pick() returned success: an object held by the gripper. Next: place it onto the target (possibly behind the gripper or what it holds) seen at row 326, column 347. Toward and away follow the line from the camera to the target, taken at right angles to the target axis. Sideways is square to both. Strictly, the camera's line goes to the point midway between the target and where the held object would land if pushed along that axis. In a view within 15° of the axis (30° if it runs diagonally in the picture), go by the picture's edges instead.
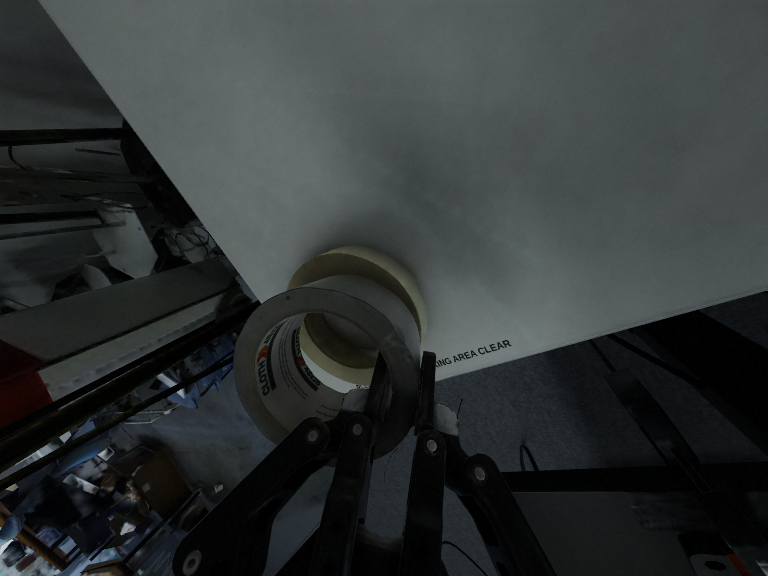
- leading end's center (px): [348, 345]
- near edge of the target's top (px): [390, 273]
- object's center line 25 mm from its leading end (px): [336, 361]
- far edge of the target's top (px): [315, 366]
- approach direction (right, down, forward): [0.31, -0.36, 0.88]
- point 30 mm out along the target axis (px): [327, 348]
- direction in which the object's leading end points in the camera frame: [0.16, -0.17, 0.97]
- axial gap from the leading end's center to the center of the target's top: 16.2 mm
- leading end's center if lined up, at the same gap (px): [337, 337]
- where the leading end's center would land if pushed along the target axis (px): [358, 333]
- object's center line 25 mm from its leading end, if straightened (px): [331, 367]
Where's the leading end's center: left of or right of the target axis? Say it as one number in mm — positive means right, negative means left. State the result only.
9.7
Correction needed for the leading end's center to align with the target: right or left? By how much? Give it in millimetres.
9.7 mm left
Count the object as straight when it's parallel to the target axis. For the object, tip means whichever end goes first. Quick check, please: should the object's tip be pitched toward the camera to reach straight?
Yes
